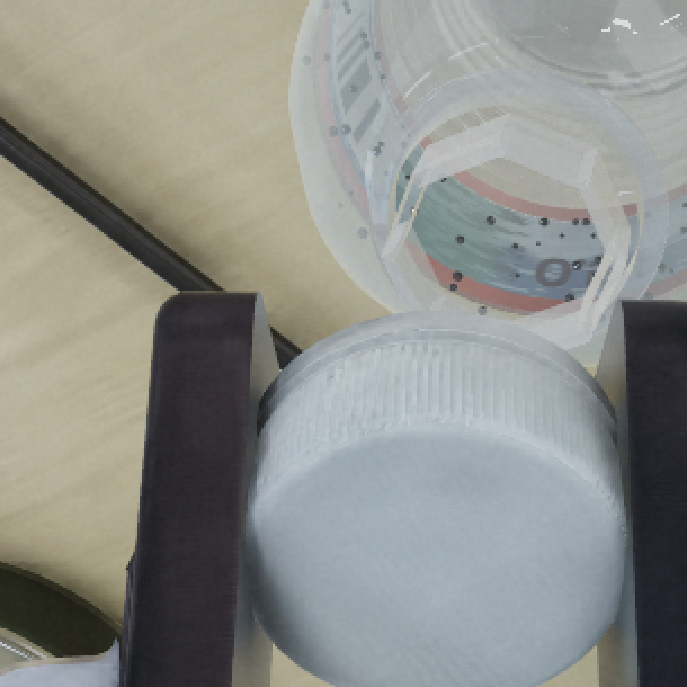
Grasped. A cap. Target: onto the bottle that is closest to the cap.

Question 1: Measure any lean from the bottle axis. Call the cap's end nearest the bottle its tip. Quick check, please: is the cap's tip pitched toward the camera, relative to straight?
Yes
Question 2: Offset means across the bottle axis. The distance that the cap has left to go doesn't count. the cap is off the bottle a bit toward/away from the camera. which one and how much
away, 2.4 mm
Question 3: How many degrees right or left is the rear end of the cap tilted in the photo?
11° right.
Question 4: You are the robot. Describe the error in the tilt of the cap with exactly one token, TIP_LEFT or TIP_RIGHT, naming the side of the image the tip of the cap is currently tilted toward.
TIP_LEFT
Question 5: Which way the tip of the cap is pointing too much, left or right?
It points too much to the left.
